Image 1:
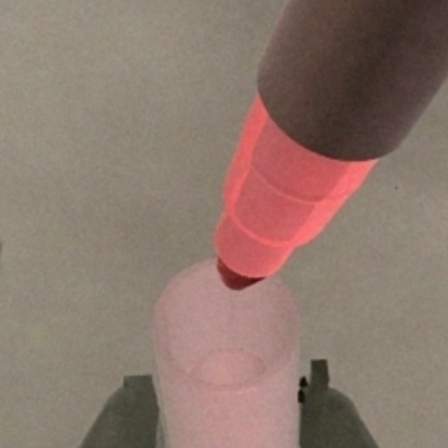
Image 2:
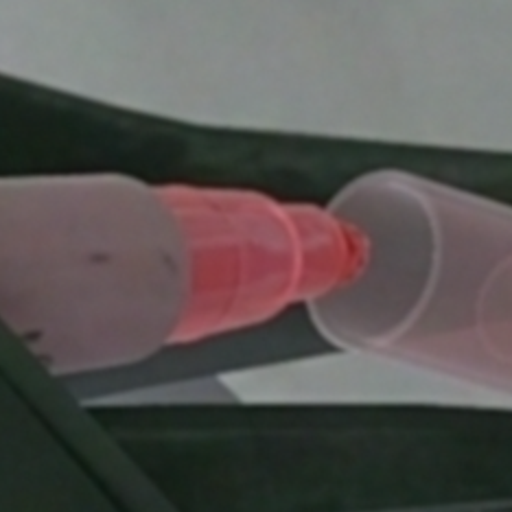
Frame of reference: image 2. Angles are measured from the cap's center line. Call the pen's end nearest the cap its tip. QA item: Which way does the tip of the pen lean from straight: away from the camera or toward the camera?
The tip leans 13.1° away from the camera.
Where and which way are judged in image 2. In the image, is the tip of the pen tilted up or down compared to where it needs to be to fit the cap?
up
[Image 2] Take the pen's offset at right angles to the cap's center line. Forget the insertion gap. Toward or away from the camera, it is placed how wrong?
Too much toward the camera
